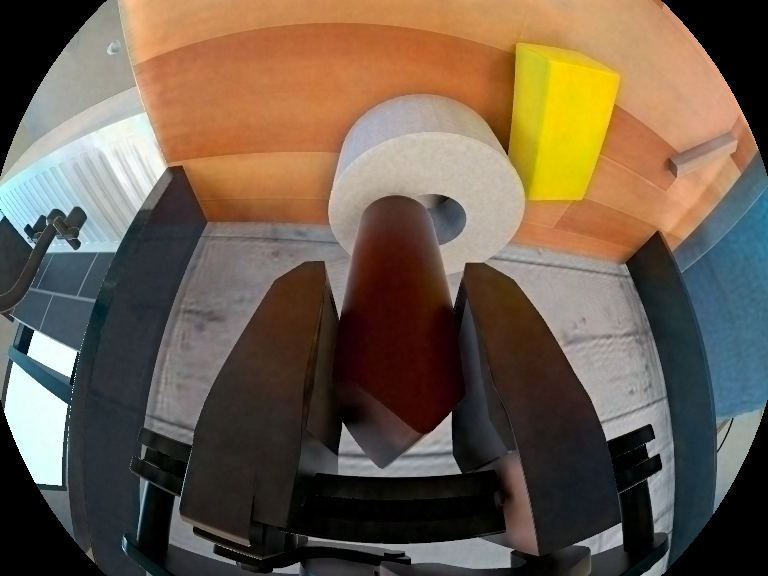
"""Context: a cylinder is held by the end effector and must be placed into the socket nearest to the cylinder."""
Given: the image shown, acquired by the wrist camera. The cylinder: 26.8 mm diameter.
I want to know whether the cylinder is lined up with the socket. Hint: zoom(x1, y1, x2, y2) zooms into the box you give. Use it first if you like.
zoom(240, 80, 670, 510)
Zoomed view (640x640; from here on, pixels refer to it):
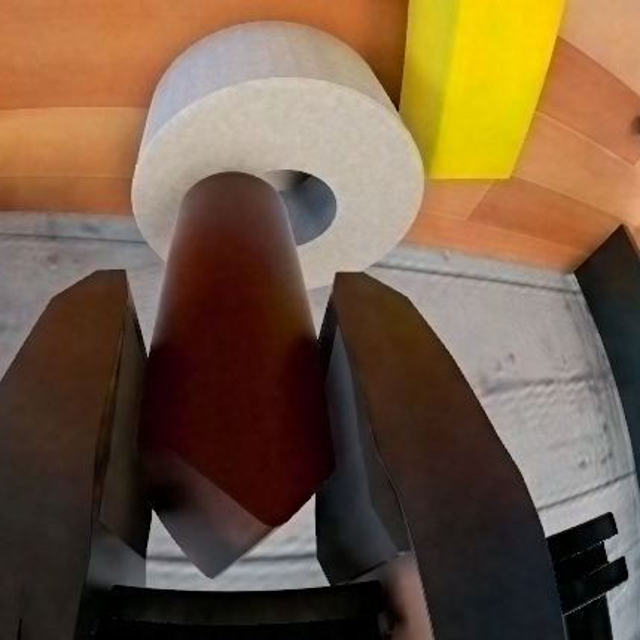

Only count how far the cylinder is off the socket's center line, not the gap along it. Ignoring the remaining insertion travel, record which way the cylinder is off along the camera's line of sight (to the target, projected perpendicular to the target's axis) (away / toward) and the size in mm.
Toward, 5 mm

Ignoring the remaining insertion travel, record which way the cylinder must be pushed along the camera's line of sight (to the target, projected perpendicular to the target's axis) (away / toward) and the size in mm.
Away, 5 mm

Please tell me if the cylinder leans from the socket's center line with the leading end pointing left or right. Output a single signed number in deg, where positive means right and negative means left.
-1

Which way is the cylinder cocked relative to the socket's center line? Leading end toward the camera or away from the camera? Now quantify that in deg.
Away, 17°

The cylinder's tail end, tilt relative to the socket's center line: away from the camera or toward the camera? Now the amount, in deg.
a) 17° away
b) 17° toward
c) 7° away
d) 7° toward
b
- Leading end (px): (231, 221)
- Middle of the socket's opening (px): (281, 213)
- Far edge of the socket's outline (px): (282, 248)
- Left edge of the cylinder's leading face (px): (177, 226)
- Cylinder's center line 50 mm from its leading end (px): (234, 390)
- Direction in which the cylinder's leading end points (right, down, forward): [0.02, -0.67, 0.74]
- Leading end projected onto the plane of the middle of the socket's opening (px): (231, 202)
